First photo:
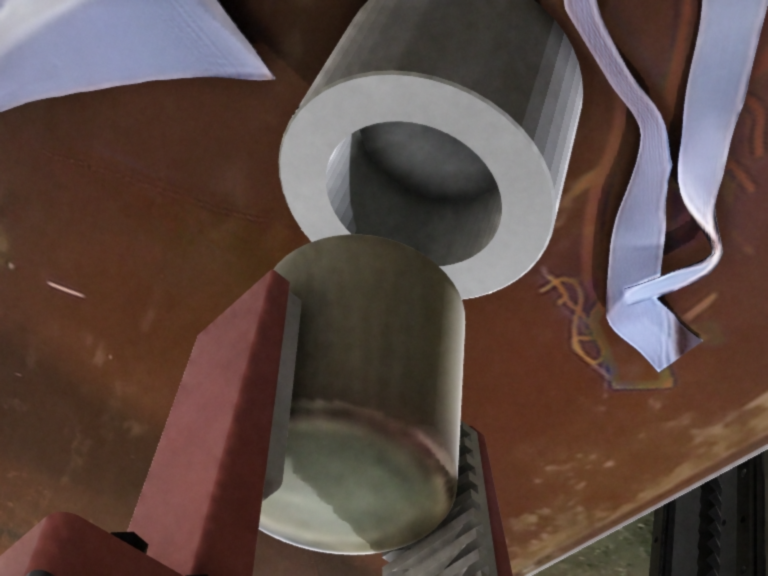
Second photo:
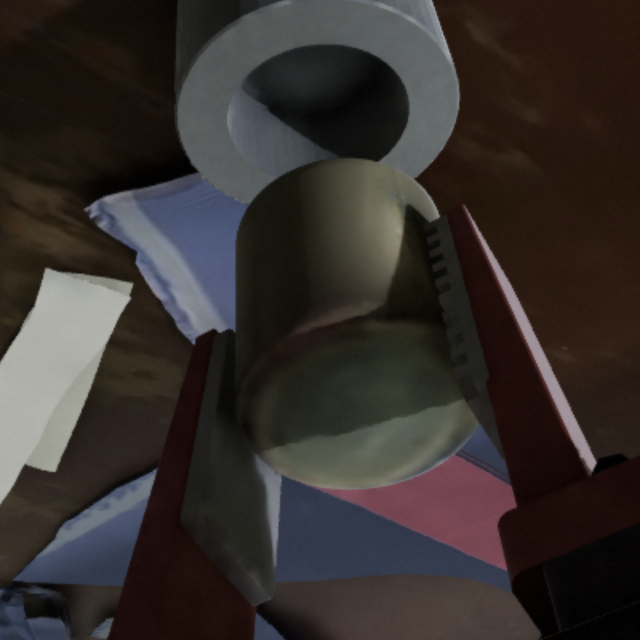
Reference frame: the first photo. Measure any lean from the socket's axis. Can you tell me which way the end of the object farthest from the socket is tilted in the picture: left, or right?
Right
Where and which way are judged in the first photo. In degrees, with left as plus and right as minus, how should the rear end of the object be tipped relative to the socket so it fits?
+8.5°
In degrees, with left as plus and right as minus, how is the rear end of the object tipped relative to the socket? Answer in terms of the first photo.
-8.5°
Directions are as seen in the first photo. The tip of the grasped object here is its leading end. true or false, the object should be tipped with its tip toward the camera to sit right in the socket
true
